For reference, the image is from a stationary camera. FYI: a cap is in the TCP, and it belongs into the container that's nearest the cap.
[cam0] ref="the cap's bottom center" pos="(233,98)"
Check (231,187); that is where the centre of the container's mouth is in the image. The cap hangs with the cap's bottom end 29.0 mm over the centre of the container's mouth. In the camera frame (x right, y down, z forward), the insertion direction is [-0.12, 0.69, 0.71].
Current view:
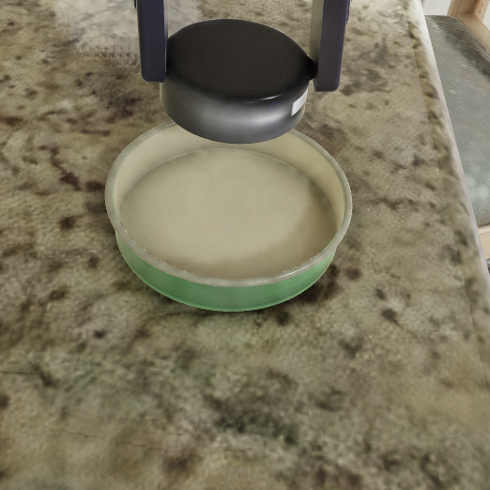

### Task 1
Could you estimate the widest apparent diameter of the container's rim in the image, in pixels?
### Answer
233
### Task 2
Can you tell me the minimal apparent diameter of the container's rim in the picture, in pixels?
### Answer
161
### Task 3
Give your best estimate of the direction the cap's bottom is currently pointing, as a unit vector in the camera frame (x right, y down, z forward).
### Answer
[-0.13, 0.70, 0.70]
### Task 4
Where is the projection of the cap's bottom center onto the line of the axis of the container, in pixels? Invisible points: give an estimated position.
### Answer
(237,110)
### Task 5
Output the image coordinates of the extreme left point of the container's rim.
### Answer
(113,178)
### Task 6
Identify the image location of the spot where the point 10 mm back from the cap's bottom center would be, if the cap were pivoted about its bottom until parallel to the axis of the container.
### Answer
(235,68)
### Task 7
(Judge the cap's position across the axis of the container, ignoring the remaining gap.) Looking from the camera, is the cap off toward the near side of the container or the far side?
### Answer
Far side
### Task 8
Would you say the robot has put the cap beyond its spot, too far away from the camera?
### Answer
Yes
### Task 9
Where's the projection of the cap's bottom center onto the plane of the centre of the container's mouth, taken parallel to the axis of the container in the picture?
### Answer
(227,175)
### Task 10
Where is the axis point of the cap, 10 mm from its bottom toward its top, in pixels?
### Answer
(235,68)
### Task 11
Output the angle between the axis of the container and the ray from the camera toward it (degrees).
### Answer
47
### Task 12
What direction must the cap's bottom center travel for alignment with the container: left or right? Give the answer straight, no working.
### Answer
right
